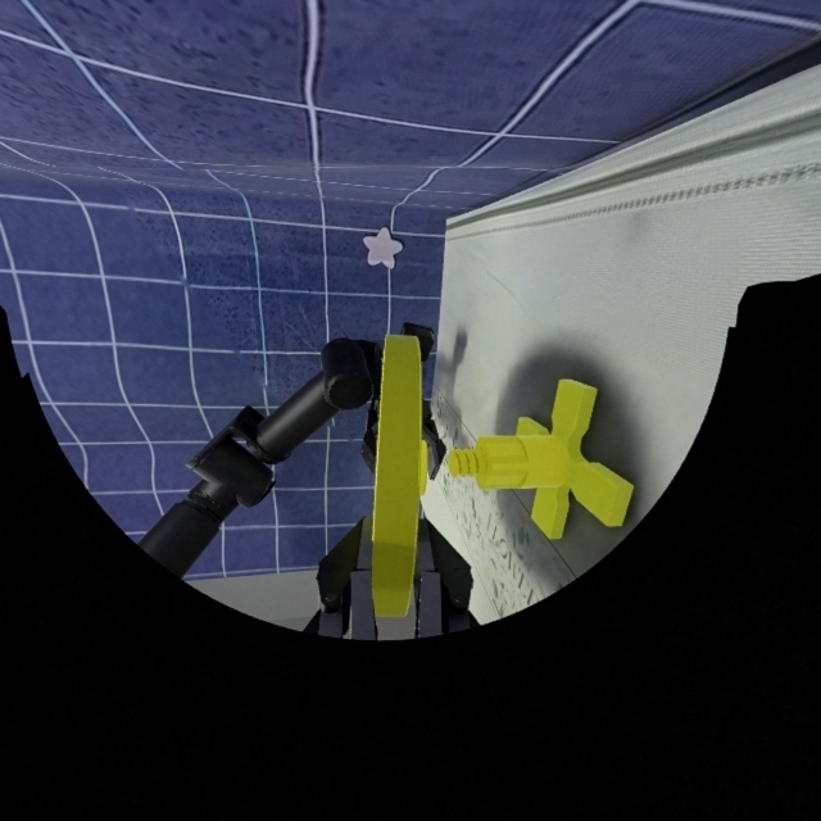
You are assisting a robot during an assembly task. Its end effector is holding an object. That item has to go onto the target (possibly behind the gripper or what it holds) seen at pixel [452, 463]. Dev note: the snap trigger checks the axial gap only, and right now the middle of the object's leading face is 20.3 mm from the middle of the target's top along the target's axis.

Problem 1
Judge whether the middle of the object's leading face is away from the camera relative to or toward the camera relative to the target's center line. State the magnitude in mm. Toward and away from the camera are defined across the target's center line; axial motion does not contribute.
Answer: Unclear from this view: somewhere between 5.0 mm toward and 8.0 mm away. I'd look again from closer, or from another side.
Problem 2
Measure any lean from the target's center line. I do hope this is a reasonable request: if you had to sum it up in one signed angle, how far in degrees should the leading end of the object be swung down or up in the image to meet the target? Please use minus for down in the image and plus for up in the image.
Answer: +4°
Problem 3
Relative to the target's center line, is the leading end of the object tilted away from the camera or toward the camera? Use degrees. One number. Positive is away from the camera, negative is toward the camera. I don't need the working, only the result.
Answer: -7
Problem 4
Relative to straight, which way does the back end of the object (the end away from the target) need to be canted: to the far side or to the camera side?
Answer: Camera side
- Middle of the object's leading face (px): (424, 467)
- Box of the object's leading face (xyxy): [421, 440, 427, 495]
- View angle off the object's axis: 83°
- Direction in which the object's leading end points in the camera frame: [1.00, 0.05, 0.07]
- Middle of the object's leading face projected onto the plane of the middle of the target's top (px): (450, 467)
